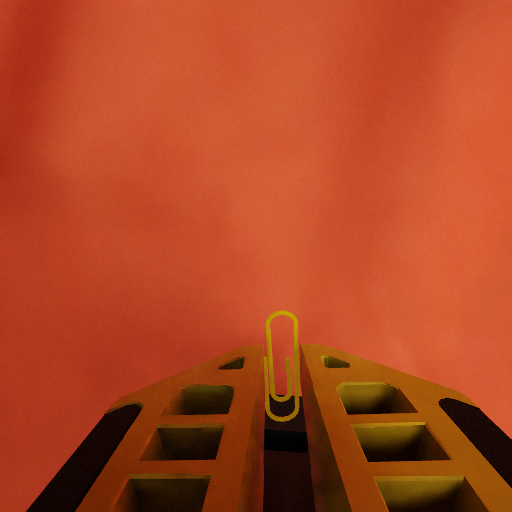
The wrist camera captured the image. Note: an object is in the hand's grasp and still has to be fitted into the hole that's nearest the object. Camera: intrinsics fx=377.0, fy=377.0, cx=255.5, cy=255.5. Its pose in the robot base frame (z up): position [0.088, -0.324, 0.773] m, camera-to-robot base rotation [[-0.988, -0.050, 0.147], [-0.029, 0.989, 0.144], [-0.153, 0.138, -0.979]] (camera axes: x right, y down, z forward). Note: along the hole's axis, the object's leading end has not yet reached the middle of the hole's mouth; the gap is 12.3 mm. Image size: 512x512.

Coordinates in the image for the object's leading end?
(282, 420)

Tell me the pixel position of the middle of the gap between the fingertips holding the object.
(280, 359)

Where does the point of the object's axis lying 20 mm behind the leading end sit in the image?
(279, 361)

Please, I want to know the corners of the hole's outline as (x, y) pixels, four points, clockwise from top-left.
(261, 428), (309, 432), (308, 453), (258, 449)

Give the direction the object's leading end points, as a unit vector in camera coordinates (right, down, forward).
[0.07, 0.91, 0.41]

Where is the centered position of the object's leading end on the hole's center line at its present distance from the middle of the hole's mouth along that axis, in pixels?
(282, 414)

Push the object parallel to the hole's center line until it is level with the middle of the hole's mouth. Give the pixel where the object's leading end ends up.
(284, 447)

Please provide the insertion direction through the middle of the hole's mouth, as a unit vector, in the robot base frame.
[-0.03, 0.91, -0.41]

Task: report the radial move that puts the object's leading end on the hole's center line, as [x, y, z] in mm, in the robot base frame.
[0.3, -0.8, -1.8]

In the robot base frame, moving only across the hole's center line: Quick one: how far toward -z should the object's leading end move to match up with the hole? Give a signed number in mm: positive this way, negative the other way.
+1.8

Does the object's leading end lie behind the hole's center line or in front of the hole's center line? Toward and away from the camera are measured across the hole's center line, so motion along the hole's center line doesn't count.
In front

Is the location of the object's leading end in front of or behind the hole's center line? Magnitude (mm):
1.9 mm in front

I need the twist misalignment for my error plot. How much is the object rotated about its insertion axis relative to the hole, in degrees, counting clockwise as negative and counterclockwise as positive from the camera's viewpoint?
9°

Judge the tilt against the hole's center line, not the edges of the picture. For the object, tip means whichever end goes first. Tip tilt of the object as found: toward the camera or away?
As found, the tip is tilted 8° toward the camera.

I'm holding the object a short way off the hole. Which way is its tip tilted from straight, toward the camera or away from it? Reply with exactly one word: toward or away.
toward

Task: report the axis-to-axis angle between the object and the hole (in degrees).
8
